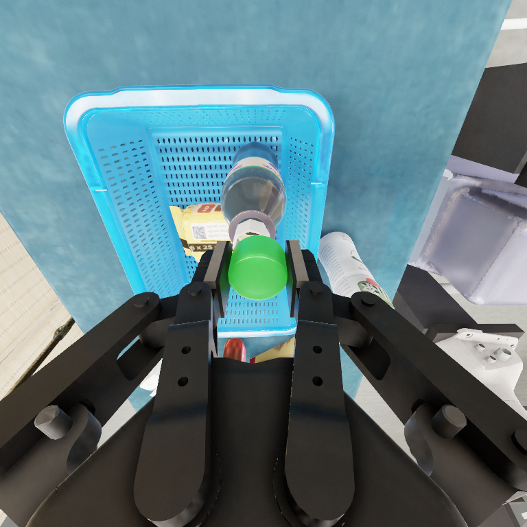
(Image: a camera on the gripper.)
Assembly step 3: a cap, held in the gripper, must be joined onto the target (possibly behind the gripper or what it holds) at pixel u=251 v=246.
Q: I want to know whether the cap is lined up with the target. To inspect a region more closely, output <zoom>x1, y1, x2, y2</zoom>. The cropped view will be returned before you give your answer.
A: <zoom>220, 200, 320, 300</zoom>
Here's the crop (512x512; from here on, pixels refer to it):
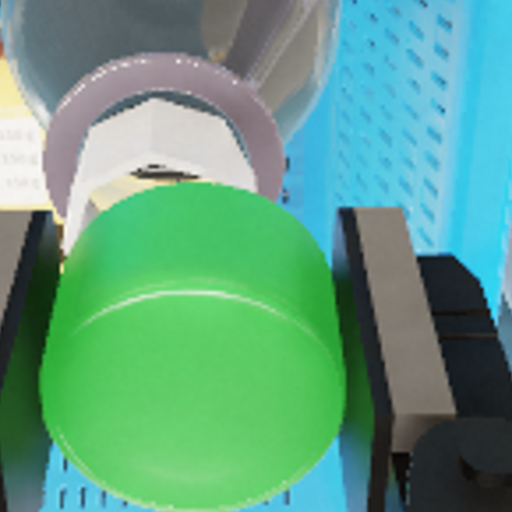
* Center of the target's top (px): (160,240)
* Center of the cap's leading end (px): (196,303)
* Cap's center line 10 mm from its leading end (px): (194,355)
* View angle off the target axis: 31°
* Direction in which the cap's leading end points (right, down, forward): [0.01, -0.57, 0.82]
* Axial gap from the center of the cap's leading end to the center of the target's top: 22 mm
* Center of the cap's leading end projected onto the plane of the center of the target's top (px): (197,206)
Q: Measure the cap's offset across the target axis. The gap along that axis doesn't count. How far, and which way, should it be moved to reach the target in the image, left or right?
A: 5 mm left
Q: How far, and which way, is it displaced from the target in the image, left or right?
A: 5 mm right
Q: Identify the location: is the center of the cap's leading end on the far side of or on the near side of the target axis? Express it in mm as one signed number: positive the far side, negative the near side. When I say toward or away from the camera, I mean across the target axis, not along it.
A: -5
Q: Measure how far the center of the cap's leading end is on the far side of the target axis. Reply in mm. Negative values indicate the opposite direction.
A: -5
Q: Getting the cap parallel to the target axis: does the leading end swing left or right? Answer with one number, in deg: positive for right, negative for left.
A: -1
